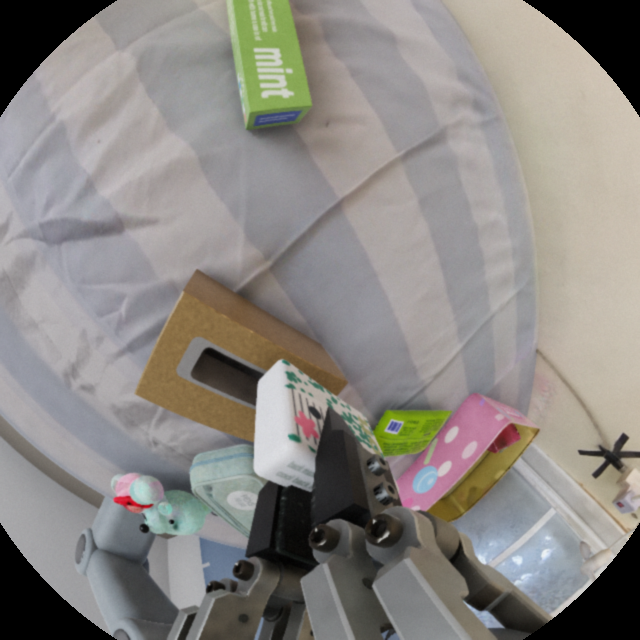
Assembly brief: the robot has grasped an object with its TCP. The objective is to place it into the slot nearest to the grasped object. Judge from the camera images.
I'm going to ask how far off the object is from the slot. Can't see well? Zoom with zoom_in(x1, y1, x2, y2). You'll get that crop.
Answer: zoom_in(100, 210, 470, 580)
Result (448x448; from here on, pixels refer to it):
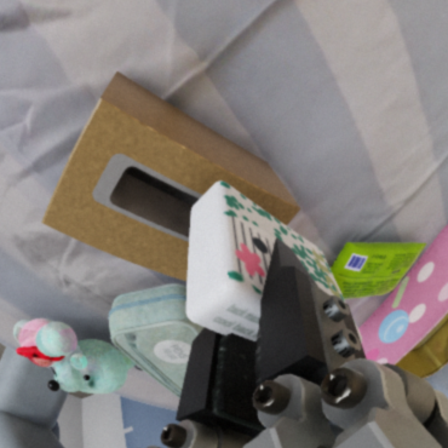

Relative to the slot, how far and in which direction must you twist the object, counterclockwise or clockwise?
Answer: Twist it 6° counterclockwise.

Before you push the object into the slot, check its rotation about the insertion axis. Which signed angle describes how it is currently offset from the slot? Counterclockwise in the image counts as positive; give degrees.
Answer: -6°

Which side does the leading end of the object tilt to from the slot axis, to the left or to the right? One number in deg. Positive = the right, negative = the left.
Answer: 9

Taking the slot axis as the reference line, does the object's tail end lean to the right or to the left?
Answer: Left

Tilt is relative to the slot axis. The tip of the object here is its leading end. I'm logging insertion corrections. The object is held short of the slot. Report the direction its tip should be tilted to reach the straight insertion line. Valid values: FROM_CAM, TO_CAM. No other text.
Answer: TO_CAM
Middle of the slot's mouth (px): (179, 212)
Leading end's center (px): (260, 231)
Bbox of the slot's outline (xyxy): [107, 163, 246, 250]
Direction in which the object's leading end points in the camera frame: [-0.16, -0.35, 0.92]
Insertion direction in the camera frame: [-0.32, -0.37, 0.87]
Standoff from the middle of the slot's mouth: 21 mm
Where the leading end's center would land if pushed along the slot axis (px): (246, 201)
